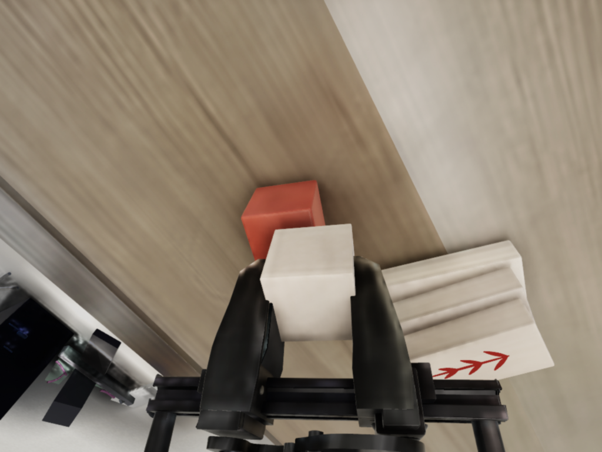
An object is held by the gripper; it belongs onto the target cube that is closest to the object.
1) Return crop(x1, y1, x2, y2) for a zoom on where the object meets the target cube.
crop(190, 130, 430, 370)
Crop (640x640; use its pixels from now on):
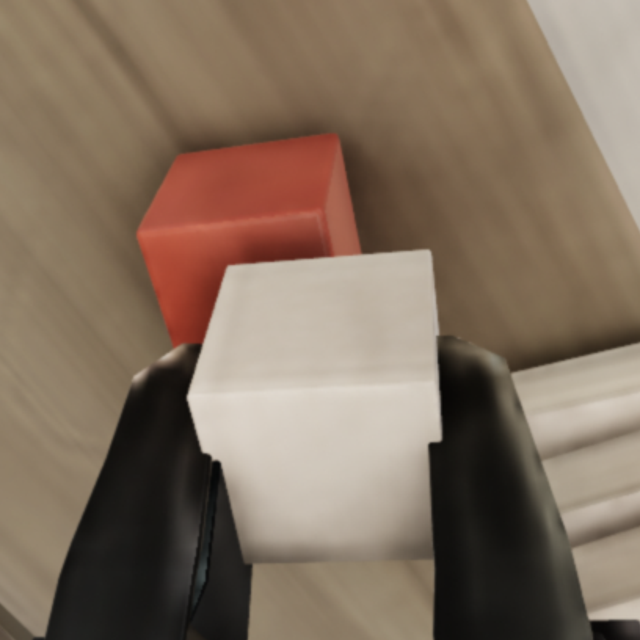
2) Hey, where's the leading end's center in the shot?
(340, 339)
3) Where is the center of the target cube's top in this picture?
(247, 301)
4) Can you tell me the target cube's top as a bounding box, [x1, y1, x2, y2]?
[131, 208, 356, 382]
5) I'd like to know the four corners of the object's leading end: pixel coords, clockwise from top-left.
(226, 264), (430, 247), (446, 408), (261, 418)
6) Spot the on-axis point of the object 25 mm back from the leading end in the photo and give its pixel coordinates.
(327, 461)
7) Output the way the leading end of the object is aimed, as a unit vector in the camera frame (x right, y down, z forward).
[0.10, -0.52, 0.85]
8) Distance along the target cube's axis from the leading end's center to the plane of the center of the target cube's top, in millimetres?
8 mm
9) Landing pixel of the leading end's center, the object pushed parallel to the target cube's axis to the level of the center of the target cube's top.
(344, 309)
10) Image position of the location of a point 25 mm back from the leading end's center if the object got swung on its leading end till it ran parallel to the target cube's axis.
(324, 460)
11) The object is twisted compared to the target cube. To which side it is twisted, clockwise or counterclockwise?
Clockwise
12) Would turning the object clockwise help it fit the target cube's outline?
No.
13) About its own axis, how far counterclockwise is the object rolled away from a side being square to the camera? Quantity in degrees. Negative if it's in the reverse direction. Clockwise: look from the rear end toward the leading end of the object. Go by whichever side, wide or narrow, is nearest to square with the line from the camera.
12
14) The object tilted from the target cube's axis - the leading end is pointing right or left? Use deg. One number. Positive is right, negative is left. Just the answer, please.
-1
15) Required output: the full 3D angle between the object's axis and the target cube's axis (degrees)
1°
